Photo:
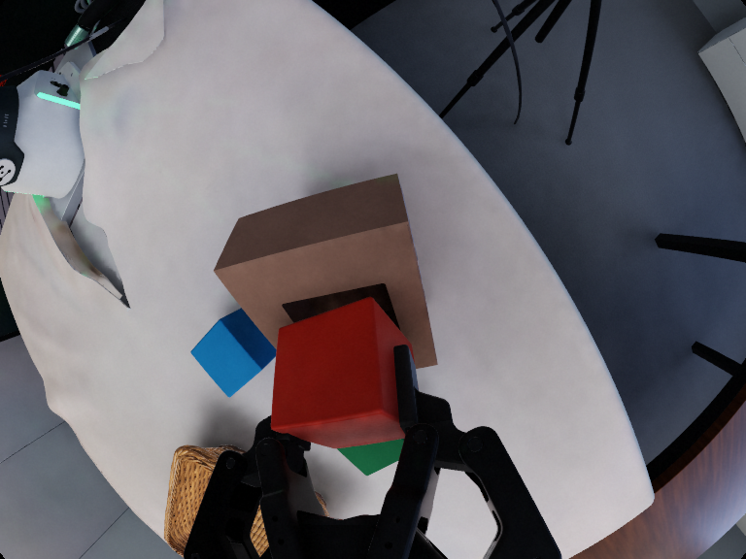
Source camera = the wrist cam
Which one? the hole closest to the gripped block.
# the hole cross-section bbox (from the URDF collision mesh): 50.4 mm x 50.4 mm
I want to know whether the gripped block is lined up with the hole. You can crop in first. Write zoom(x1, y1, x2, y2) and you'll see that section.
zoom(190, 240, 420, 470)
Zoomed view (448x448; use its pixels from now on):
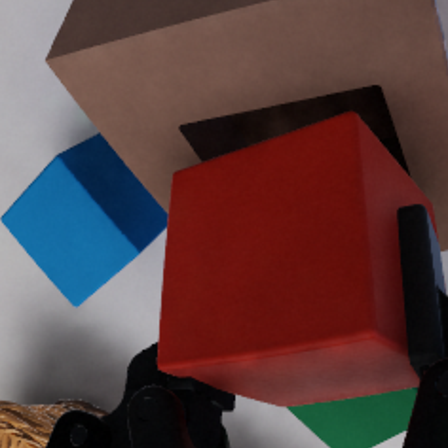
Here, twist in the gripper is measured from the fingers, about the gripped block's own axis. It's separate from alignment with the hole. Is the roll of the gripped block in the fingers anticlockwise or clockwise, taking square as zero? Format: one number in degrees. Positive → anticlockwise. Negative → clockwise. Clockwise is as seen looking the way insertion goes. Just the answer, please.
+10.3
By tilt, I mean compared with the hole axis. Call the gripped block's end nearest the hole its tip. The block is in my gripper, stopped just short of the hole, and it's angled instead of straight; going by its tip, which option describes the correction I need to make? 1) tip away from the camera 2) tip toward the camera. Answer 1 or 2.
1
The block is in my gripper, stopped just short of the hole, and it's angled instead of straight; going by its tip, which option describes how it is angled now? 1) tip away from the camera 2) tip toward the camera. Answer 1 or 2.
2
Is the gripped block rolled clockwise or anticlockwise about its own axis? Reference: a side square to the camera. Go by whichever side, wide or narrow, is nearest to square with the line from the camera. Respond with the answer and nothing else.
Anticlockwise
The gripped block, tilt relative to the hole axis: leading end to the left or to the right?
Left
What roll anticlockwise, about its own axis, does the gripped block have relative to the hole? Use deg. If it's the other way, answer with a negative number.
+11.5
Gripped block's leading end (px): (308, 188)
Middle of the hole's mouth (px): (307, 169)
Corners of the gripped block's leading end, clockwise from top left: (170, 170), (354, 106), (433, 201), (277, 245)
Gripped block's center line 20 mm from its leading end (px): (311, 260)
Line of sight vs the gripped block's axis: 59.6 degrees
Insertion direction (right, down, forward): [-0.04, -0.70, 0.72]
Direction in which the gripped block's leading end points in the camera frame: [-0.07, -0.76, 0.65]
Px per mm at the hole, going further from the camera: 2.3
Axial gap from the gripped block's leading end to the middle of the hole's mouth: 6.1 mm
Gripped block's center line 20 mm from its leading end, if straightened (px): (307, 257)
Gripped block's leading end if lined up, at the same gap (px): (306, 188)
